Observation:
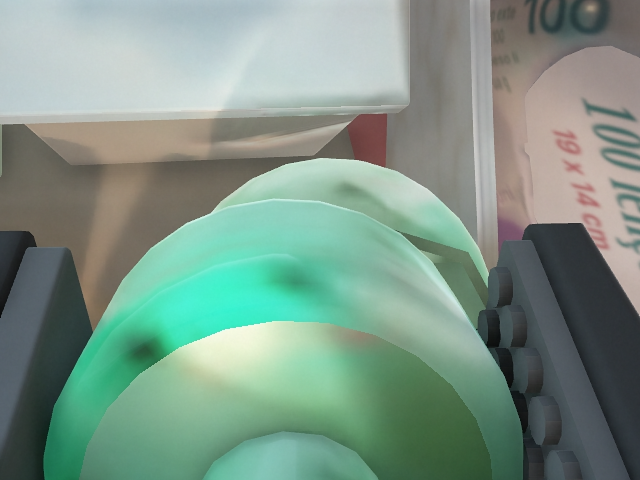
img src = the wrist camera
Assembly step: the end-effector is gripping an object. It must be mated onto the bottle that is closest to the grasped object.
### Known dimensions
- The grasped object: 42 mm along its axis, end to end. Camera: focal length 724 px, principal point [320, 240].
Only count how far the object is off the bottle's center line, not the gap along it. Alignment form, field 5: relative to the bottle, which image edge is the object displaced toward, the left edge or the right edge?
Left edge
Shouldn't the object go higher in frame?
Yes
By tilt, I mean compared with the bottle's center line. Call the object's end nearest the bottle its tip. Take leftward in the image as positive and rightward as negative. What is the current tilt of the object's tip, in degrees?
-6.4°
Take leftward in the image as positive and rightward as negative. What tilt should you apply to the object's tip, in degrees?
6.4°
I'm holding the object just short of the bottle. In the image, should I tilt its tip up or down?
Down
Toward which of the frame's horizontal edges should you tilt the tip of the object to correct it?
Toward the bottom edge
